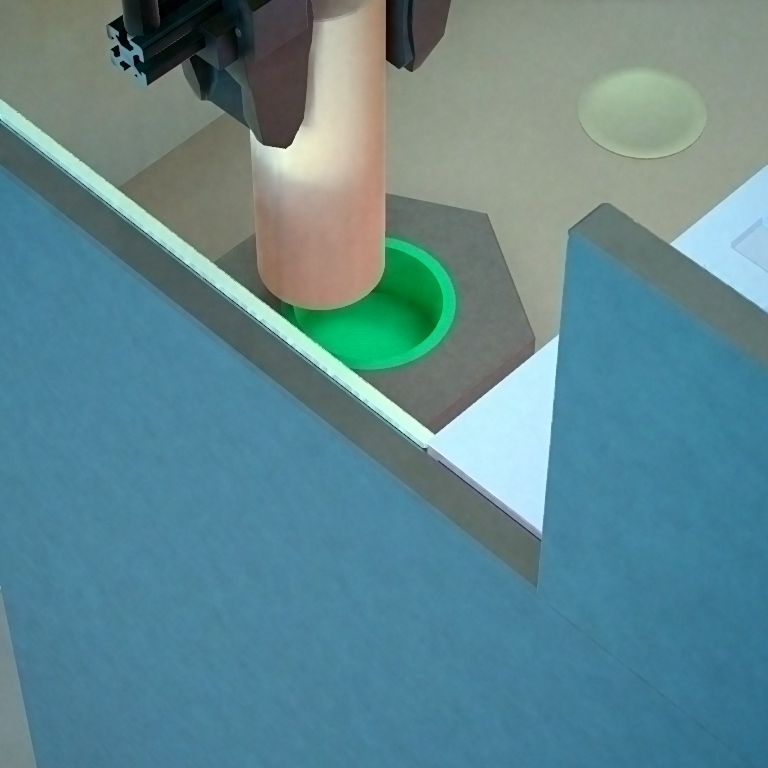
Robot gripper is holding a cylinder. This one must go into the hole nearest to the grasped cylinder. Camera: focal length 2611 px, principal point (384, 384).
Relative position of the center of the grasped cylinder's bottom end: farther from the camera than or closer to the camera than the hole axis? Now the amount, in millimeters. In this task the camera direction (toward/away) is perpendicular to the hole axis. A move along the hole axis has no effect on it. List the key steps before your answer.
Lower end at (321, 261), hole at (368, 301)
Gap along the axis ≈ 13.5 mm
Pushed straight in, it lands at (322, 299)
Its miss has a component of 2.5 px farther from the camera
Scale that way ≈ 3.29 px/mm
Offset = 2.5 / 3.29 = 0.8 mm
So: 0.8 mm farther
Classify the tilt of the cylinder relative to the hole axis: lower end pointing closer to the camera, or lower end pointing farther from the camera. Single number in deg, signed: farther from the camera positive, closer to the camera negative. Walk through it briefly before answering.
Lower end at (321, 261)
50 mm back along its center line: (317, 107)
If it were straight, that would be at (317, 106)
The difference has a component of 0.5 px closer to the camera
At about 3.36 px/mm, that's 0.5 / 3.36 = 0.1 mm
Its upper end leans asin(0.1 / 50) = 0° that way
So: 0
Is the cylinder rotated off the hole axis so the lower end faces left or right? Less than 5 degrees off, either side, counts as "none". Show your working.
Lower end at (321, 261)
50 mm back along its center line: (317, 107)
If it were straight, that would be at (317, 106)
The difference has a component of 0.3 px left
At about 4.69 px/mm, that's 0.3 / 4.69 = 0.1 mm
Its upper end leans asin(0.1 / 50) = 0° that way
So: none
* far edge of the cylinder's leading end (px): (320, 213)
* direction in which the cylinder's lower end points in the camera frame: [0.00, 0.62, 0.78]
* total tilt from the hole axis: 0 degrees
